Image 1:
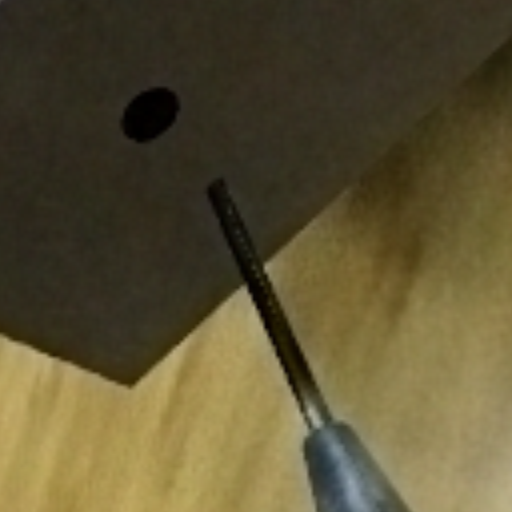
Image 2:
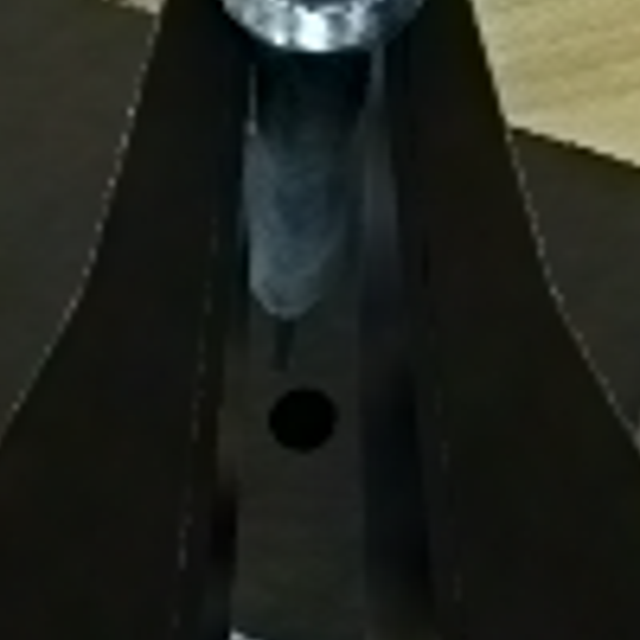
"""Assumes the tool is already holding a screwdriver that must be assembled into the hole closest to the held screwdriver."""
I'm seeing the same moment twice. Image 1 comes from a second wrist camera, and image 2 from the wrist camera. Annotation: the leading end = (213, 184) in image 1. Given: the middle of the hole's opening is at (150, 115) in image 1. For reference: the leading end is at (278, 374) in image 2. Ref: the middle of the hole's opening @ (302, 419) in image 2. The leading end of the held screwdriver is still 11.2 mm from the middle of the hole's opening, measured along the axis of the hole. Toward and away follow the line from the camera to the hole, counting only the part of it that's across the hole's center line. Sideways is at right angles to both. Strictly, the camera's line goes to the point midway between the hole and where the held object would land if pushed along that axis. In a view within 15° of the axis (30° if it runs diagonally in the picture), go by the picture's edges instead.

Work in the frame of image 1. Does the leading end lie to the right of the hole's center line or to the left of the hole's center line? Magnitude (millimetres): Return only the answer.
0.3 mm right
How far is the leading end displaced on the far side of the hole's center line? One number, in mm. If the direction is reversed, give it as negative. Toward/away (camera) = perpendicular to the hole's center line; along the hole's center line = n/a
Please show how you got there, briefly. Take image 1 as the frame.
Image 1: leading end at (213, 184), hole at (150, 115)
Image 2: leading end at (278, 374), hole at (302, 419)
Let g be the gap along the axis, d the offset away from image 1's camera, and s the offset to the right in image 1
s ≈ 0.3 mm
In image 1 it looks 7.8 mm out along the axis: 0.73 g + 0.69 d = 7.8
In image 2 it looks -0.5 mm across the axis (right is positive): 0.76 d - 0.65 s = -0.5
Solving: g = 11.1 mm, d = -0.4 mm
=> -0.4
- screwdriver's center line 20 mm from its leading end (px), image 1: (300, 377)
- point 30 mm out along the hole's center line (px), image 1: (342, 340)
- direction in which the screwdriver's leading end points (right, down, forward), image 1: [-0.36, -0.76, 0.55]
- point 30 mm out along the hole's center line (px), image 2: (247, 279)
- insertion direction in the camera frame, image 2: [0.21, 0.37, 0.91]
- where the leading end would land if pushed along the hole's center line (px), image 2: (298, 421)
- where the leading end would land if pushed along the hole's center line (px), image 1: (150, 110)
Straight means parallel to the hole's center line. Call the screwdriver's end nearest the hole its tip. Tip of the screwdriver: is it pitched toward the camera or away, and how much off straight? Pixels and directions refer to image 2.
Away, 11°
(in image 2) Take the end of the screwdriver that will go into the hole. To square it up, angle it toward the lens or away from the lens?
Toward the lens
